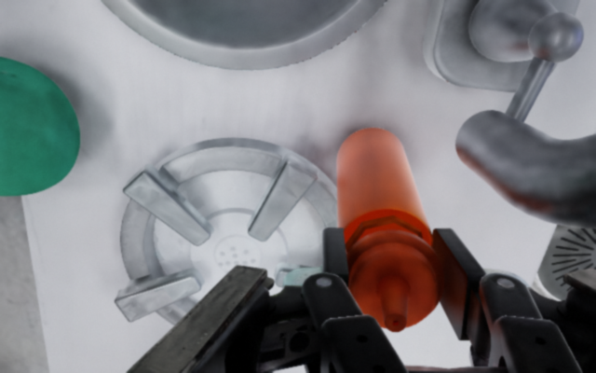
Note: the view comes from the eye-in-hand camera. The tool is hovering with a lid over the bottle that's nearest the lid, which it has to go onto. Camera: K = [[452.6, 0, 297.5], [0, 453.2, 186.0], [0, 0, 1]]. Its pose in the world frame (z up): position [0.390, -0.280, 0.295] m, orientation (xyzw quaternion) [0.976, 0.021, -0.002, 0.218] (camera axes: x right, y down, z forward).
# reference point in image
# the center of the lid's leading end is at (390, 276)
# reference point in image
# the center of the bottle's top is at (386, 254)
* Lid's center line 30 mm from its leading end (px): (401, 320)
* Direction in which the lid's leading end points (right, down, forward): [0.10, -0.23, 0.97]
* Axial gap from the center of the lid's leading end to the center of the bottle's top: 7.9 mm
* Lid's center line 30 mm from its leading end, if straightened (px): (408, 338)
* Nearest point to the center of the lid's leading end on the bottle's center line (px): (389, 267)
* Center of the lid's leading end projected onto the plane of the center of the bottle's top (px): (387, 263)

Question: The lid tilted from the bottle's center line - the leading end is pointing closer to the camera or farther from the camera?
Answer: Farther

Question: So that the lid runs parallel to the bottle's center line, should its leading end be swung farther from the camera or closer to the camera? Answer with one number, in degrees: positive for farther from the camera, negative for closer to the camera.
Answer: -13

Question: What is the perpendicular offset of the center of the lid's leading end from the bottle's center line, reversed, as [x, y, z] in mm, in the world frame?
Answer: [-0.8, 3.6, 0.0]

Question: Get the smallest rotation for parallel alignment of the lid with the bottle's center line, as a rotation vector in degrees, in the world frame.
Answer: [12, 5, 0]

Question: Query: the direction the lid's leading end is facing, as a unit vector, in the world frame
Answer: [0.09, -0.20, -0.97]

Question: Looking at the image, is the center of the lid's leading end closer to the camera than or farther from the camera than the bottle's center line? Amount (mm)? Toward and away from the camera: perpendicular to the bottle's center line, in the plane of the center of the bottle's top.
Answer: Farther, 3.7 mm

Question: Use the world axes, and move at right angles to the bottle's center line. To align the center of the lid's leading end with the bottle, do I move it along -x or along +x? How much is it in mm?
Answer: -x, 0.8 mm

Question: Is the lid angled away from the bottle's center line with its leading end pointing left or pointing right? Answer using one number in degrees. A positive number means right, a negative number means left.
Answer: 1

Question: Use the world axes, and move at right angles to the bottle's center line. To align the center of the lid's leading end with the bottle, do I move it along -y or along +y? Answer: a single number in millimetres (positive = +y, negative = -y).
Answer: 3.6
